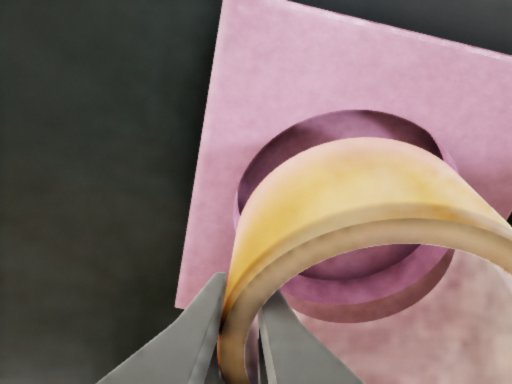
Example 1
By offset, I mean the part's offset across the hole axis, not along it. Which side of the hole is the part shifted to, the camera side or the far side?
The far side, 4 mm.
